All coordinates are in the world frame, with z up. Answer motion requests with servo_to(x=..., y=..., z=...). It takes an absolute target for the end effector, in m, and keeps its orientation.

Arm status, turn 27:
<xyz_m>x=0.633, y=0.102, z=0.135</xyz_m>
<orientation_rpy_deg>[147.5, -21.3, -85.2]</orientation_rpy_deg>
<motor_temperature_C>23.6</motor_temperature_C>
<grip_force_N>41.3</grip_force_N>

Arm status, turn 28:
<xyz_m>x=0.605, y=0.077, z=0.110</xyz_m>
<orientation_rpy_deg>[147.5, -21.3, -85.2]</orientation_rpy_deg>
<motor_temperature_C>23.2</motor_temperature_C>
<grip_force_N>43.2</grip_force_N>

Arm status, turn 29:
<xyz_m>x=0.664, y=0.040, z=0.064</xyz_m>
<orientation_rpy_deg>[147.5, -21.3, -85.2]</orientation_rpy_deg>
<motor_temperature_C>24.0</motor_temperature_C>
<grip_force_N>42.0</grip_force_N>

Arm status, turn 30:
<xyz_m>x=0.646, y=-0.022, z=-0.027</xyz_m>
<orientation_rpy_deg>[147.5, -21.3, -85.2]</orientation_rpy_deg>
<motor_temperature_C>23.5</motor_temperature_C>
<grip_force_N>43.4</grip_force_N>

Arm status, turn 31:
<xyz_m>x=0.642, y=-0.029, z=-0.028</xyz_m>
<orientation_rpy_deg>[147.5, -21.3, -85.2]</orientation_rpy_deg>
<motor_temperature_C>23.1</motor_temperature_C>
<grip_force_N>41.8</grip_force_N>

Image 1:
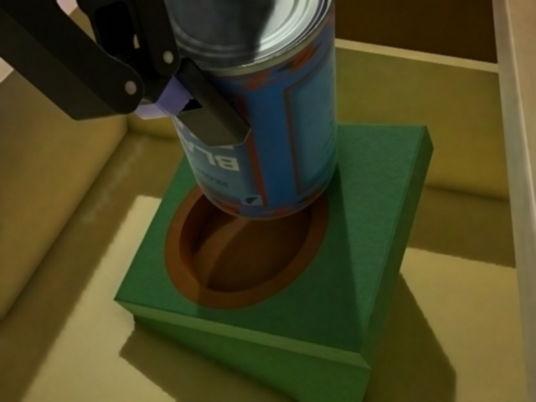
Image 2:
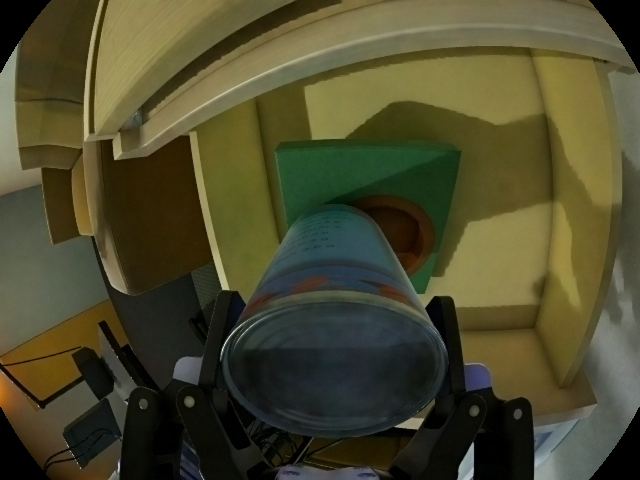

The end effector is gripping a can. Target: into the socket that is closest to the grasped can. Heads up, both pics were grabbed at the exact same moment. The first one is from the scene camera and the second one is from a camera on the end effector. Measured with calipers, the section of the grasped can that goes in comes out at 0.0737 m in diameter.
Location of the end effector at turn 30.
x=0.646, y=-0.022, z=-0.027
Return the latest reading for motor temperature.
23.1 C
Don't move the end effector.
servo_to(x=0.642, y=-0.029, z=-0.028)
